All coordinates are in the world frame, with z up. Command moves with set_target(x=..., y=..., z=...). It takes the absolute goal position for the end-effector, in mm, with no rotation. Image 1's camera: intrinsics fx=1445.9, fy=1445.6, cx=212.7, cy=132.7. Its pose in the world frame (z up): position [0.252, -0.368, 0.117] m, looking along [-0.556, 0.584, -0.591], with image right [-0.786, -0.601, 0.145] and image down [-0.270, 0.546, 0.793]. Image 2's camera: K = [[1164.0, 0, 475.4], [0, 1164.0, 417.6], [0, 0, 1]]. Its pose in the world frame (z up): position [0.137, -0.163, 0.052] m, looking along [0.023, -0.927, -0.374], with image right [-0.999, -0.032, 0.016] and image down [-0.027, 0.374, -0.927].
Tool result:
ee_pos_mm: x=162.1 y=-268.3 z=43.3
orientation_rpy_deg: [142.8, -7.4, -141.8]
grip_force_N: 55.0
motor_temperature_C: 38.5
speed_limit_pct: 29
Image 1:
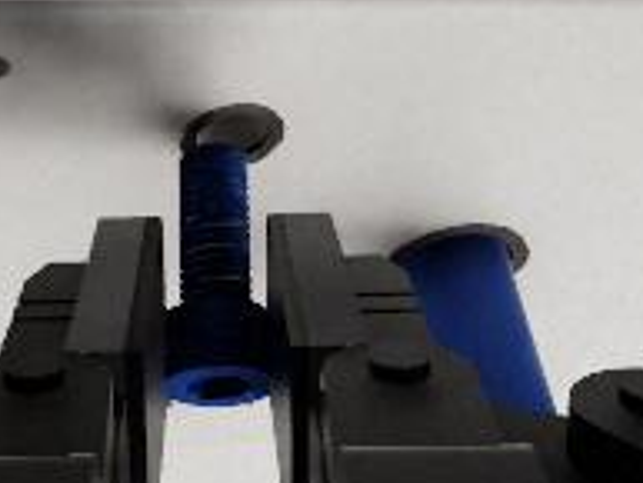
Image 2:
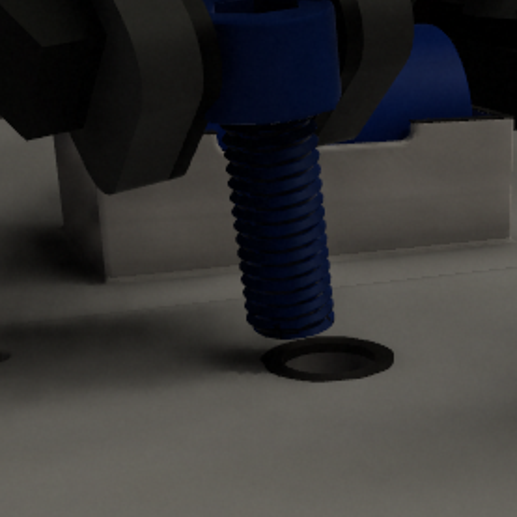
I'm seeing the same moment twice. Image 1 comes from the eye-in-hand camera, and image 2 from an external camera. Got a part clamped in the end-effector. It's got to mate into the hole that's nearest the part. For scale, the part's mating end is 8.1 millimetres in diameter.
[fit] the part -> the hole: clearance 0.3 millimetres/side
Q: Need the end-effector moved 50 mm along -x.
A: set_target(x=112.1, y=-268.3, z=43.3)

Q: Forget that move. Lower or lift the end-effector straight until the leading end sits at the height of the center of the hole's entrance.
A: set_target(x=162.1, y=-268.3, z=39.5)
